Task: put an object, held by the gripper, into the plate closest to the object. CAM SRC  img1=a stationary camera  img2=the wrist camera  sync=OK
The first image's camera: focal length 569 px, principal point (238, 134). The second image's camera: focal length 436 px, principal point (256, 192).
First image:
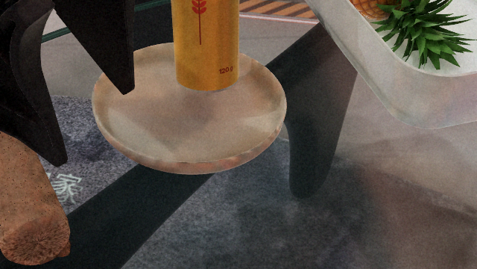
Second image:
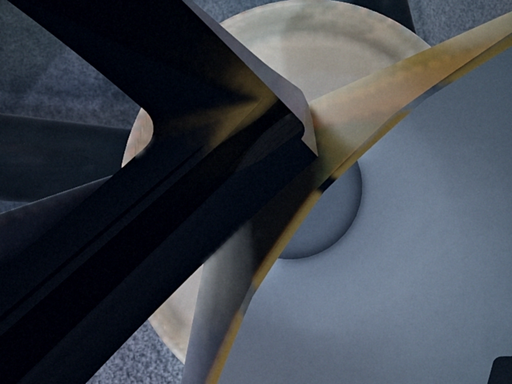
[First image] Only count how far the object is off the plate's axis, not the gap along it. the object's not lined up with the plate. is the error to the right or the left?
to the right
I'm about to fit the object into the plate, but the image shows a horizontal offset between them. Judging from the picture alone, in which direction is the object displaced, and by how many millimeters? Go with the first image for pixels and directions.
Right, 18.5 mm.
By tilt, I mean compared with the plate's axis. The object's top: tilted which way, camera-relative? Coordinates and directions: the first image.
Away from the camera.
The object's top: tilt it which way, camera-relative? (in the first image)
Toward the camera.
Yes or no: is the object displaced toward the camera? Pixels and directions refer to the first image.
No
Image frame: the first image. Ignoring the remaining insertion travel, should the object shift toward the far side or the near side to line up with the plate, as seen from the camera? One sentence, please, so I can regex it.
It should shift toward the near side.
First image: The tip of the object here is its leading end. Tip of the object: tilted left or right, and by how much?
Right by 2°
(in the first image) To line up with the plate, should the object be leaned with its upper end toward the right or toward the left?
Its upper end should be leaned toward the right.
